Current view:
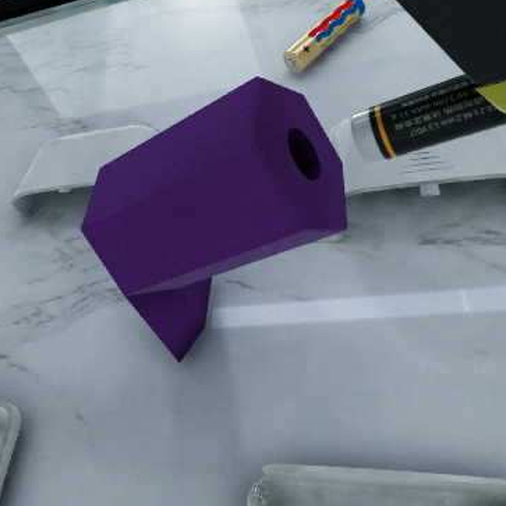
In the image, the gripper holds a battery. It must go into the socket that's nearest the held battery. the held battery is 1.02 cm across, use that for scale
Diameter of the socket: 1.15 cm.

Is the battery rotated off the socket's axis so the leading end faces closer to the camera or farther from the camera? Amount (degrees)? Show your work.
Leading end at x=358, y=140
20 mm back along its center line: x=472, y=103
If it were straight, that would be at x=467, y=92
The difference has a component of 1.4 px farther from the camera
At about 0.8 px/mm, that's 1.4 / 0.8 = 1.7 mm
Its tail end leans asin(1.7 / 20) = 5° that way, so its leading end points closer to the camera
=> closer, 5°

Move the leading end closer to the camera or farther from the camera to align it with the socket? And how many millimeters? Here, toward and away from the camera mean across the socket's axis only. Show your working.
Leading end at x=358, y=140, socket at x=304, y=154
Gap along the axis ≈ 10.8 mm
Pushed straight in, it lands at x=309, y=162
Its miss has a component of 1.1 px farther from the camera
Scale that way ≈ 2.08 px/mm
Offset = 1.1 / 2.08 = 0.5 mm
=> closer, 0.5 mm
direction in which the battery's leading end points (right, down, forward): [-0.83, 0.29, 0.47]
